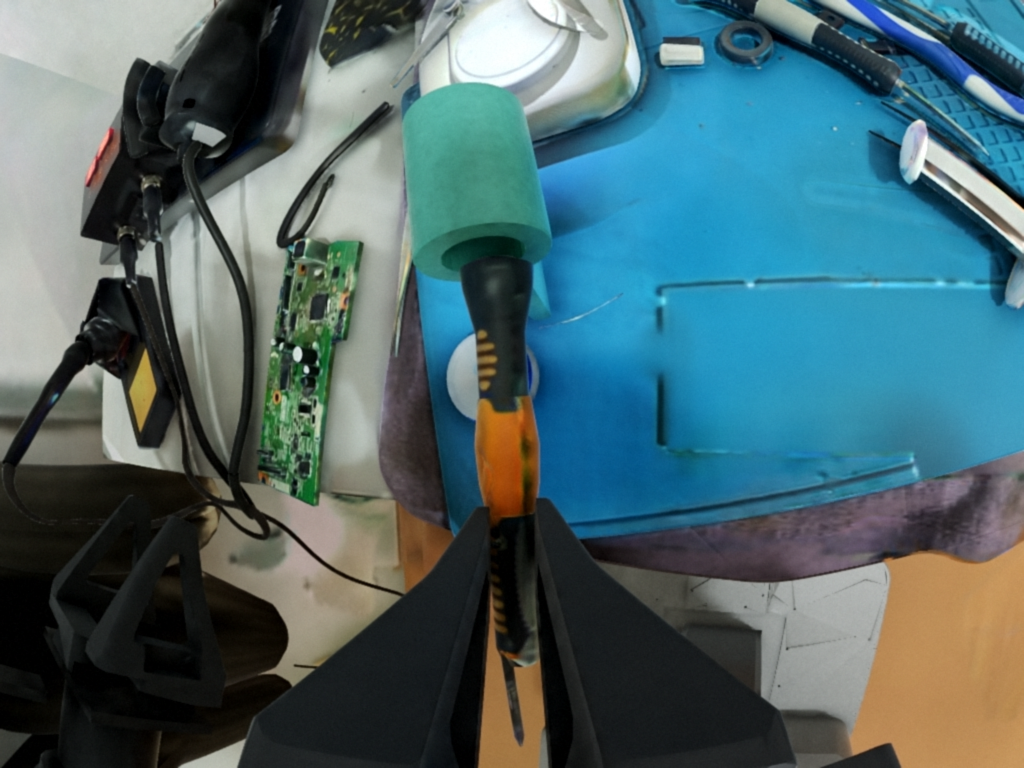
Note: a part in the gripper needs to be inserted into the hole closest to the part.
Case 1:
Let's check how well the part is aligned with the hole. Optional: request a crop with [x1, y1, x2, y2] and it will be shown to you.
[340, 180, 690, 530]
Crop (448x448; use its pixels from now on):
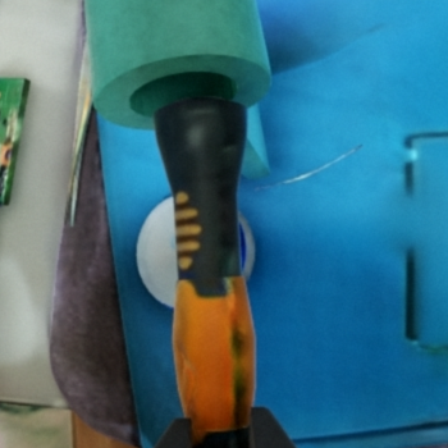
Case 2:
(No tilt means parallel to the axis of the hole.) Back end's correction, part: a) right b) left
a
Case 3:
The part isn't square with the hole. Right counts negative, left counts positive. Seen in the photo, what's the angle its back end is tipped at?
5°
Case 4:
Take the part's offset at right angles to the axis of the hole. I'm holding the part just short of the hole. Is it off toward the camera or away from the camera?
It's off away from the camera.
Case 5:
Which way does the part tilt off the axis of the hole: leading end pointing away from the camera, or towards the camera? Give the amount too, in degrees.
6° towards
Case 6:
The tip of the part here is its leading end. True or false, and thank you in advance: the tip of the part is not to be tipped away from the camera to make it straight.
False
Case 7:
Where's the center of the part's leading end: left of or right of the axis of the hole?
Right
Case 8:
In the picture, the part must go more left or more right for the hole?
More left
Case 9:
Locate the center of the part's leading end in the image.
x=199, y=103
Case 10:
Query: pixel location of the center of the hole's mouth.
x=183, y=96
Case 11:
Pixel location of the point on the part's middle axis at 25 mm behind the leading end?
x=207, y=233
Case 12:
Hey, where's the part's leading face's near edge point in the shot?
x=197, y=90
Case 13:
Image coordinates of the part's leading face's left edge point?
x=157, y=106
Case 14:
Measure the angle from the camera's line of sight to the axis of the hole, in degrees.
66
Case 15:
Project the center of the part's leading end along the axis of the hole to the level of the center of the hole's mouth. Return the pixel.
x=198, y=97
